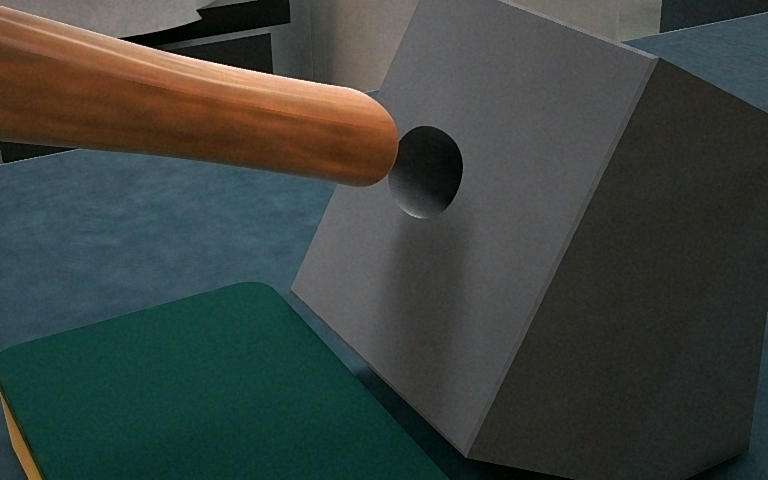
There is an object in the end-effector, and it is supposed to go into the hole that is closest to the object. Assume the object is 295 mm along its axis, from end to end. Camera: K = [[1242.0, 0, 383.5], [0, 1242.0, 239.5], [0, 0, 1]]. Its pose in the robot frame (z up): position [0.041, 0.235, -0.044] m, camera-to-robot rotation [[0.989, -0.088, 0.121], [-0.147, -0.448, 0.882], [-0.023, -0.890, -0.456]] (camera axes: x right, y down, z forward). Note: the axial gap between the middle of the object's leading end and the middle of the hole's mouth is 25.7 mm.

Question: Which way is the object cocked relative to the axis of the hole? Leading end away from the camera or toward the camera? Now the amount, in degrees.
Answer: Away, 15°
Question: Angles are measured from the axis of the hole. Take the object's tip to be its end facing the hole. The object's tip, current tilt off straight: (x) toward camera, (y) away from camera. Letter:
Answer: y
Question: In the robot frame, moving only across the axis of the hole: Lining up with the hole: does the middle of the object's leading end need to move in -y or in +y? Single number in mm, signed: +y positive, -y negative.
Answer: 5.6
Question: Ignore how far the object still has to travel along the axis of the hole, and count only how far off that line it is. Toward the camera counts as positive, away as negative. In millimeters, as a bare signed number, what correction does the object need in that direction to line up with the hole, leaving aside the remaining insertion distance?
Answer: -6.7
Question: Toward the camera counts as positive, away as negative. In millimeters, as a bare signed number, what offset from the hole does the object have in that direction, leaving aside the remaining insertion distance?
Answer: 6.7
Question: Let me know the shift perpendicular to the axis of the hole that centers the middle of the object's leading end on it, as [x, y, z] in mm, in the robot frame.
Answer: [-3.4, 5.6, -2.4]
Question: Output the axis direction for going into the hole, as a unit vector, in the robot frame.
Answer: [0.81, 0.29, -0.50]
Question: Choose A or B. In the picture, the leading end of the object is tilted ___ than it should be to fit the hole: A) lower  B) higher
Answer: B
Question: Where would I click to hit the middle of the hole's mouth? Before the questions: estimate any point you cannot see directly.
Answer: (423, 171)
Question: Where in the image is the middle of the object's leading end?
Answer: (355, 137)
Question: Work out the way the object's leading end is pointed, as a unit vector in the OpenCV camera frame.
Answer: [0.64, 0.05, 0.76]
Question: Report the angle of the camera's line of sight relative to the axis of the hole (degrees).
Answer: 54°
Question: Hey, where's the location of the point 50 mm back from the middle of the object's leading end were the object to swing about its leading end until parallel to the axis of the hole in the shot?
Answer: (154, 62)
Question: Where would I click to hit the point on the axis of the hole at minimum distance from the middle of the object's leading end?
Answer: (337, 139)
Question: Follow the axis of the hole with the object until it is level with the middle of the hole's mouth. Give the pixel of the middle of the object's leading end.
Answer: (442, 170)
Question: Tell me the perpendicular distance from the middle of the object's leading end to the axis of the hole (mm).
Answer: 7.0 mm
